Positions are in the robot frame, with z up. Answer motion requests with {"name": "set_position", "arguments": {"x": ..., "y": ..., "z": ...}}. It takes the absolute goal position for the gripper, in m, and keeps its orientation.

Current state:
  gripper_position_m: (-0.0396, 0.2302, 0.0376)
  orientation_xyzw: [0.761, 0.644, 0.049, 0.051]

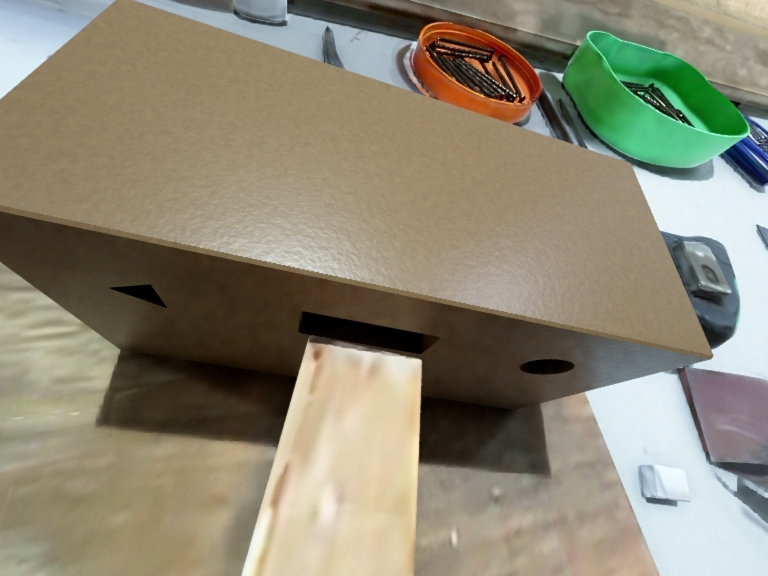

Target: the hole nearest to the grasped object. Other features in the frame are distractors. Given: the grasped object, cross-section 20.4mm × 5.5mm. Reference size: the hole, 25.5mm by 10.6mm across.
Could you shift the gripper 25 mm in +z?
{"name": "set_position", "arguments": {"x": -0.0396, "y": 0.2302, "z": 0.0626}}
